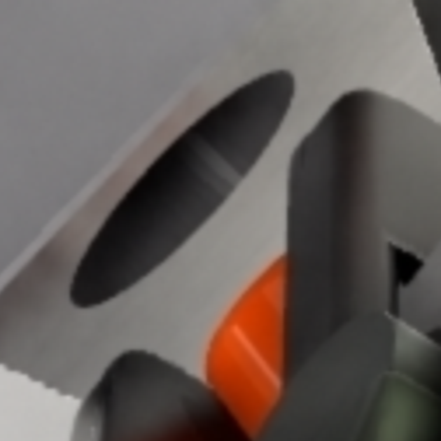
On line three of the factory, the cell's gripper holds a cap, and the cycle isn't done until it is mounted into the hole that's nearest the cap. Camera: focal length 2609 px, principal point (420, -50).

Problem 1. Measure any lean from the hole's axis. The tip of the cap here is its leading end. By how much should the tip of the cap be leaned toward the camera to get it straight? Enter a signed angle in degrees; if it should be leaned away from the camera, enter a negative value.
8°
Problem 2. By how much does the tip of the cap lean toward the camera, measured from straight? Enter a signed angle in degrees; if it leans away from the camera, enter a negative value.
-8°
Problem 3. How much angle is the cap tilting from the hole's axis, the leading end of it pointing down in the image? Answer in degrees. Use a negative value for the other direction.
-5
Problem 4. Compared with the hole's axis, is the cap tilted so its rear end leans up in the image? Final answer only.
No
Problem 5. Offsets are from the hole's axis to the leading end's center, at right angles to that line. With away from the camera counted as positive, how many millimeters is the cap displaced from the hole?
3.0 mm
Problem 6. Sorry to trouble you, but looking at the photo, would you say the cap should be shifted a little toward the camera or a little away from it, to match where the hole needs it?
toward
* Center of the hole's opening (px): (184, 189)
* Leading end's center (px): (301, 294)
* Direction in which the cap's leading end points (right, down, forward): [-0.65, -0.65, 0.39]
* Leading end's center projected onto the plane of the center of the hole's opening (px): (195, 194)
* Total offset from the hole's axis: 3.0 mm
